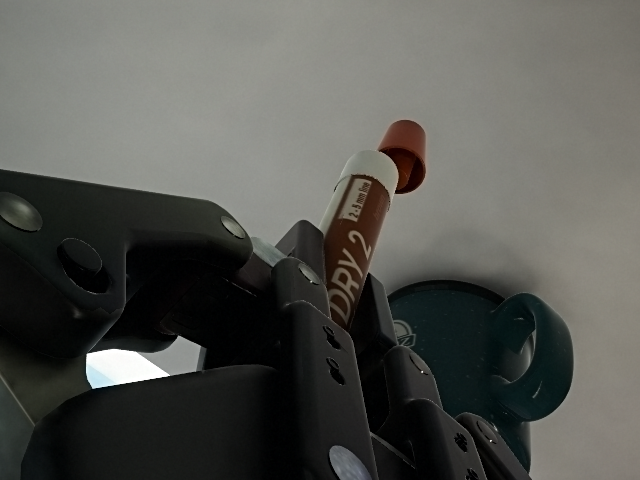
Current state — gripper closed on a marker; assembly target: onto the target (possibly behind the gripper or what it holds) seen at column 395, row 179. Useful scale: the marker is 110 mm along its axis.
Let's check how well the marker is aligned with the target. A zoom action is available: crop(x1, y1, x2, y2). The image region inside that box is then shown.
crop(310, 120, 430, 240)
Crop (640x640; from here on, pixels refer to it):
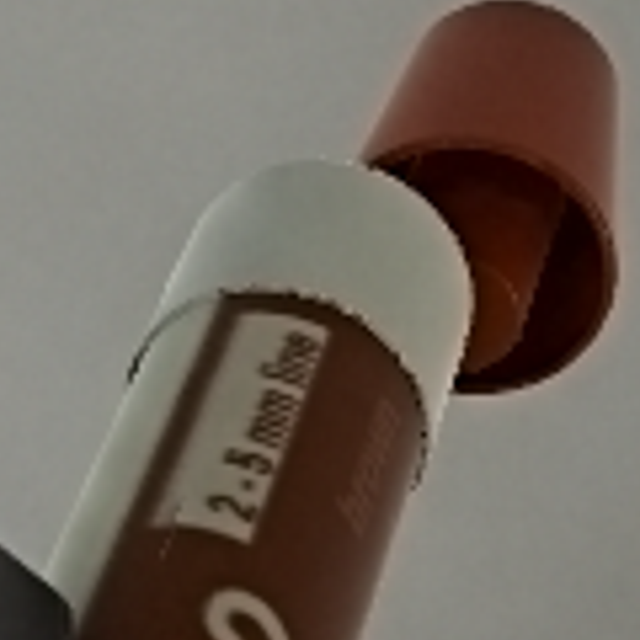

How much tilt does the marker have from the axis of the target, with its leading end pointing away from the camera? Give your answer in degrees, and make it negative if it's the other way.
2.4

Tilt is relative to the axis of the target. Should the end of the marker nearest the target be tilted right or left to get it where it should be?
left

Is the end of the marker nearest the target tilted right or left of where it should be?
right

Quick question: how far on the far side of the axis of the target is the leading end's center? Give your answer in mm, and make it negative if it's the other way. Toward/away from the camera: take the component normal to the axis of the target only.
-2.6

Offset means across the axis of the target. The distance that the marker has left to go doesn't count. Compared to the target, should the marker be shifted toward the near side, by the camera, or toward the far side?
Toward the far side, 2.6 mm.
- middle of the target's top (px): (454, 316)
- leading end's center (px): (329, 283)
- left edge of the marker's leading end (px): (188, 243)
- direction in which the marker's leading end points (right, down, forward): [0.24, -0.56, 0.79]
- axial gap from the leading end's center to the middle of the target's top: 4.1 mm
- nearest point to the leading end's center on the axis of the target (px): (445, 351)
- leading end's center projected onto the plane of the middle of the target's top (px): (339, 248)
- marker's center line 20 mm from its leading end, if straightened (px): (273, 468)
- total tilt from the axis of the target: 3.0°
